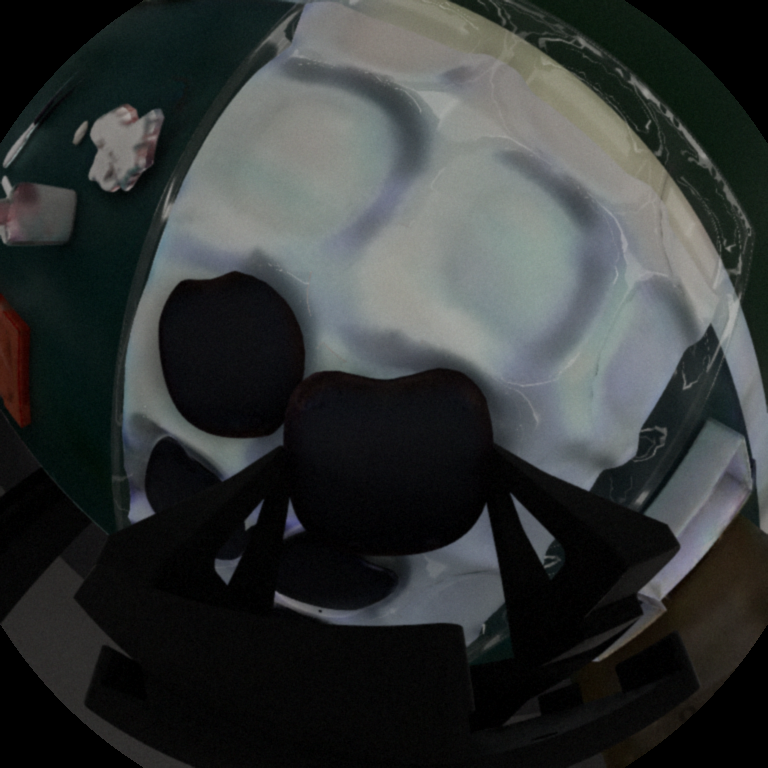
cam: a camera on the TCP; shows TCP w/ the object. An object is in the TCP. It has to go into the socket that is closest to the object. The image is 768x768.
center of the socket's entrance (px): [421, 464]
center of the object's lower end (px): [386, 466]
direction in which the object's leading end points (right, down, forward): [0.02, -0.14, 0.99]
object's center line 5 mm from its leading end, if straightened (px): [386, 474]
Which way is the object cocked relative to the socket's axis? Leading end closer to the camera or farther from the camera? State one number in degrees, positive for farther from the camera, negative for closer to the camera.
9
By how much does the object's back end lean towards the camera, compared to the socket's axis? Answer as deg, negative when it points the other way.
9
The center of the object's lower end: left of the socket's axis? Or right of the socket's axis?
left
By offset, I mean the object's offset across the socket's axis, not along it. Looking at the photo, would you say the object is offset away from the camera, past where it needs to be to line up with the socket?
No
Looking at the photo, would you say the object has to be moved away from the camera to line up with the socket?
Yes
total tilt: 9°
